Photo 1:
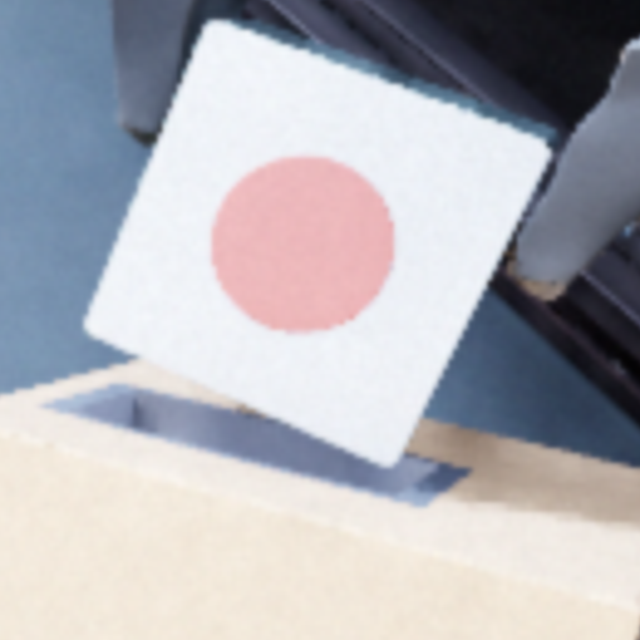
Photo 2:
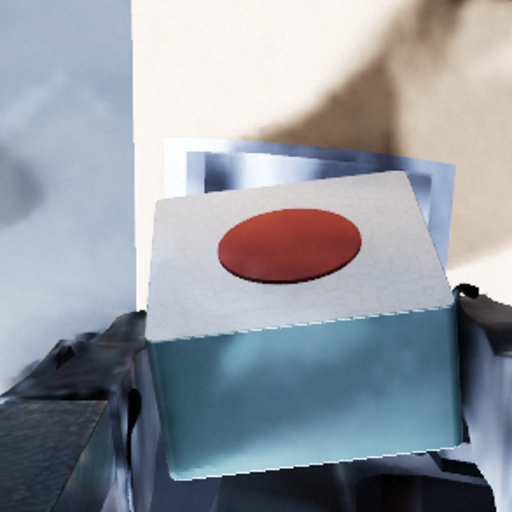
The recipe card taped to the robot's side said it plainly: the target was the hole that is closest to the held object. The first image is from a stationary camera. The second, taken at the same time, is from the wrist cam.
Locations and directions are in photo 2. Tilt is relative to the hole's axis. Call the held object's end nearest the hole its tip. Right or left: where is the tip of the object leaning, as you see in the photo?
left
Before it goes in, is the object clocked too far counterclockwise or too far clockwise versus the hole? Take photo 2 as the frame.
counterclockwise
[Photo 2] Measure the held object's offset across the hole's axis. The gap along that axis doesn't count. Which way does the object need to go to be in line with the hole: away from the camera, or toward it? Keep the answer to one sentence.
It needs to go toward the camera.
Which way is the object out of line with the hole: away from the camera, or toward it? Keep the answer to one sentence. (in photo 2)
It is out of line away from the camera.
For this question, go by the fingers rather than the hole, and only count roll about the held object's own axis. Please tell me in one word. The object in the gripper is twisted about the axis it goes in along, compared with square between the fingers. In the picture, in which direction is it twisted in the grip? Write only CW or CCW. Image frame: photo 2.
CCW
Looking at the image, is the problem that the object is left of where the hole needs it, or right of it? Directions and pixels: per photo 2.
It's left of it.
